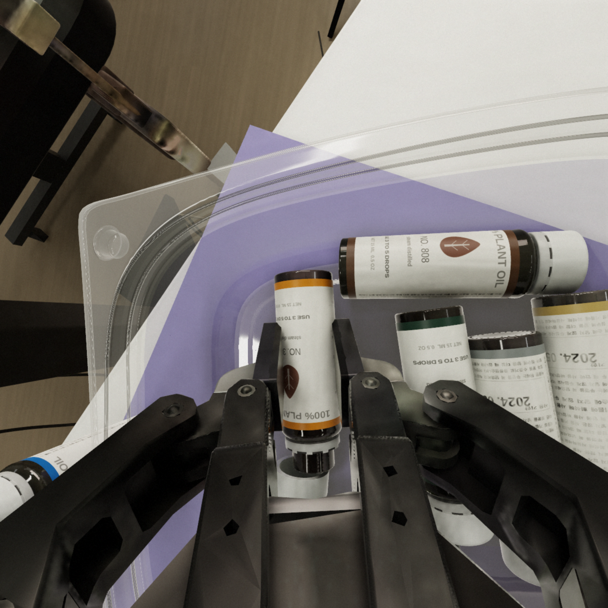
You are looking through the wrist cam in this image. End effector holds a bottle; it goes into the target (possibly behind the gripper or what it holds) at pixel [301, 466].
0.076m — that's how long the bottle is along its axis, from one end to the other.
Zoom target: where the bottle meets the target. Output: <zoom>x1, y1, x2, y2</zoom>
<zoom>180, 340, 410, 570</zoom>
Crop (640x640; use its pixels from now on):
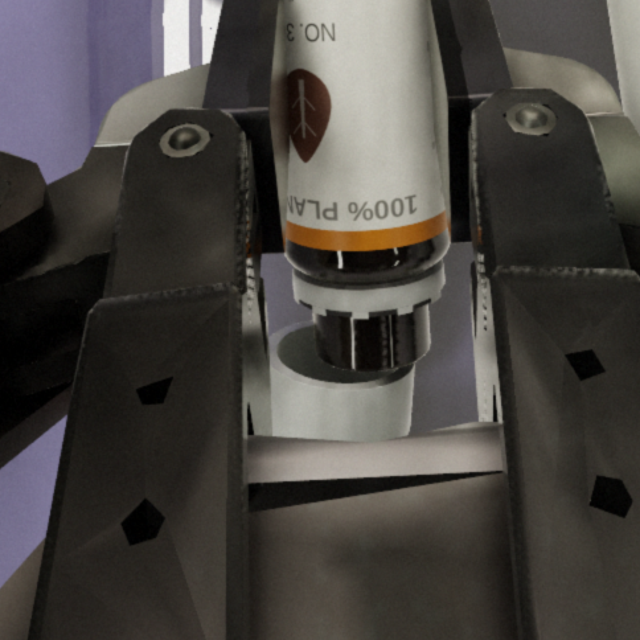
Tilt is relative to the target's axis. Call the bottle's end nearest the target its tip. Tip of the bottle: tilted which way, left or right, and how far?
7° to the right
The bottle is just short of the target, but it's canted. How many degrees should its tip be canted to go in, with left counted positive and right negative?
+7°
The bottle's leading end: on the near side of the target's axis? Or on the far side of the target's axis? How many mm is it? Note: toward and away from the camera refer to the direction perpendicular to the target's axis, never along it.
near side, 0.5 mm
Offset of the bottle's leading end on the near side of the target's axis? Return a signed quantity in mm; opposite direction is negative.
0.5
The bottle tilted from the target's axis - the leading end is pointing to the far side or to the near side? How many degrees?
near side, 2°
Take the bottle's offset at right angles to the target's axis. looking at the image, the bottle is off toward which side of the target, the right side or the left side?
the right side
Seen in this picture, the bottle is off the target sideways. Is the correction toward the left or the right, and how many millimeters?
Toward the left, 4.7 mm
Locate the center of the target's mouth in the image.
[339, 351]
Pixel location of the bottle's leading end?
[372, 347]
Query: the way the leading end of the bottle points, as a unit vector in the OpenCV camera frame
[0.06, 1.00, -0.06]
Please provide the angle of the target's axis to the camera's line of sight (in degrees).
65°
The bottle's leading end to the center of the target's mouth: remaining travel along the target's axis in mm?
1.3 mm
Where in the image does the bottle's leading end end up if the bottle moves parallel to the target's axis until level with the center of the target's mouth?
[372, 356]
